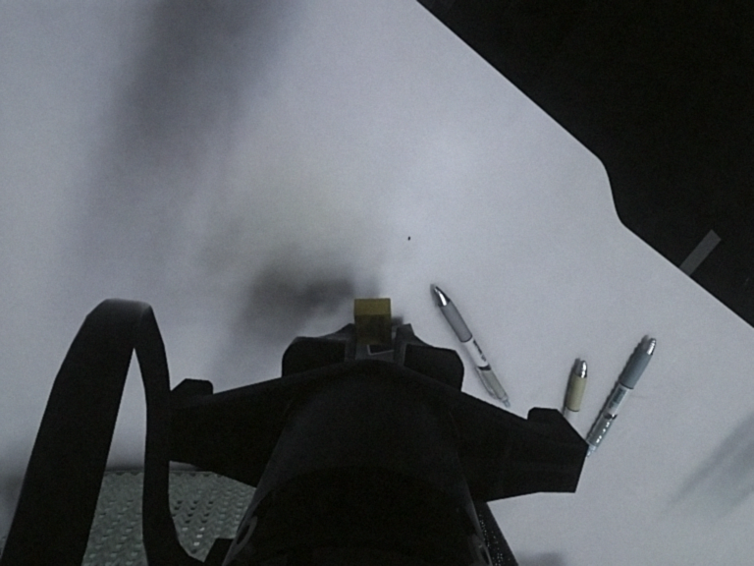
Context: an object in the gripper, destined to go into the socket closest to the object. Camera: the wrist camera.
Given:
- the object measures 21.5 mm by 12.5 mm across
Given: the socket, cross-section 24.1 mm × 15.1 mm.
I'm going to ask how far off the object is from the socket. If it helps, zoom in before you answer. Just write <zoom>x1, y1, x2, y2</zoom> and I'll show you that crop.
<zoom>310, 270, 440, 400</zoom>
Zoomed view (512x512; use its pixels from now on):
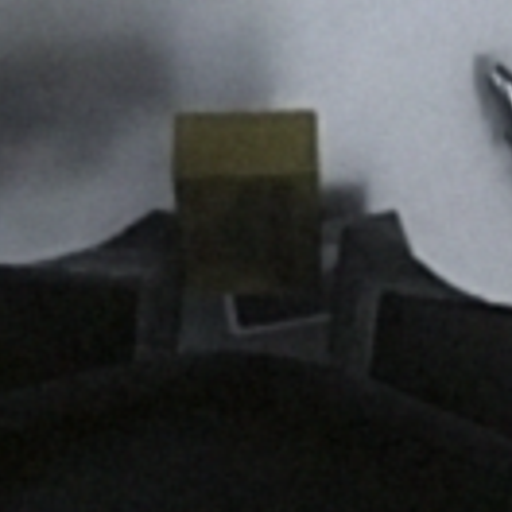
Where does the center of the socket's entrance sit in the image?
[297, 286]
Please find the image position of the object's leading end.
[254, 263]
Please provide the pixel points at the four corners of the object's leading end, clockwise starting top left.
[190, 234], [317, 229], [321, 293], [189, 299]
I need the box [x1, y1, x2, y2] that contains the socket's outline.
[225, 245, 372, 330]
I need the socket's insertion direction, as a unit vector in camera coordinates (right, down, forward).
[0.04, 0.79, 0.61]
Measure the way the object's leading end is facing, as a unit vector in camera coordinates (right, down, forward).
[0.03, 0.68, 0.73]
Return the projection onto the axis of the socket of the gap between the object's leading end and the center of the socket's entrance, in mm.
17.9
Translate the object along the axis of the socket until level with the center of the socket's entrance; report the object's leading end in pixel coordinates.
[258, 333]
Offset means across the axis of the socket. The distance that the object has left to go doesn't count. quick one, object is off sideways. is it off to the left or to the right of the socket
to the left
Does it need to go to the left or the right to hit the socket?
right
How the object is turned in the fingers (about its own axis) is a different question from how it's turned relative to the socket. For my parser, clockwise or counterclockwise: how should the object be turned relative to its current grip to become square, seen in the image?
clockwise
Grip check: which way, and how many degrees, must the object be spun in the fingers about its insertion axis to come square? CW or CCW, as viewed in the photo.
CW 5°
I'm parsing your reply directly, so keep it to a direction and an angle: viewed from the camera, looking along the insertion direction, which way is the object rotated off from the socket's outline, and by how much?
clockwise 9°
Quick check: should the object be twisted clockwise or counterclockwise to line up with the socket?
counterclockwise
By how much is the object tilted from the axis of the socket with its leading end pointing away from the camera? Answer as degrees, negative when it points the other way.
9
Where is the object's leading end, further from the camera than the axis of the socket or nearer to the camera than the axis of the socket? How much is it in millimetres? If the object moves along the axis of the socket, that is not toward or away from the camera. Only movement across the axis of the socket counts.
10.2 mm nearer
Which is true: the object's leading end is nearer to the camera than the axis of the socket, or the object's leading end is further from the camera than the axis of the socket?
Nearer
